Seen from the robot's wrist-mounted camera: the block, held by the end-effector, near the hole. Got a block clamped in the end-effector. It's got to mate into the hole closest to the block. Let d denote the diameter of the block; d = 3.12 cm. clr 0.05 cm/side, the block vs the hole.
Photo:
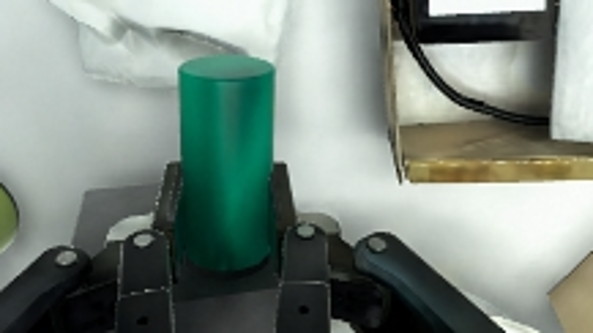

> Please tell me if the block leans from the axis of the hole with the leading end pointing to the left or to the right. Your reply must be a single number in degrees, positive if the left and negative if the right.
0

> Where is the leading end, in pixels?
[228, 244]

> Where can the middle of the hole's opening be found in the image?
[227, 251]

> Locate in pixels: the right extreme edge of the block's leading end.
[271, 243]

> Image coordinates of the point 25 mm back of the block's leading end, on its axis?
[227, 182]

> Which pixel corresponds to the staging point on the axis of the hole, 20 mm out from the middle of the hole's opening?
[227, 201]

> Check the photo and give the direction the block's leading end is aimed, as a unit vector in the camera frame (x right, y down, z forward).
[-0.02, 0.96, 0.29]

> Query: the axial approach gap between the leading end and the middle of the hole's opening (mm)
2.4

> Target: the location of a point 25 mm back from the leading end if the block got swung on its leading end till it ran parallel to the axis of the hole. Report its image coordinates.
[227, 182]

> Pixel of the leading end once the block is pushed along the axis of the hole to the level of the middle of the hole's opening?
[228, 250]
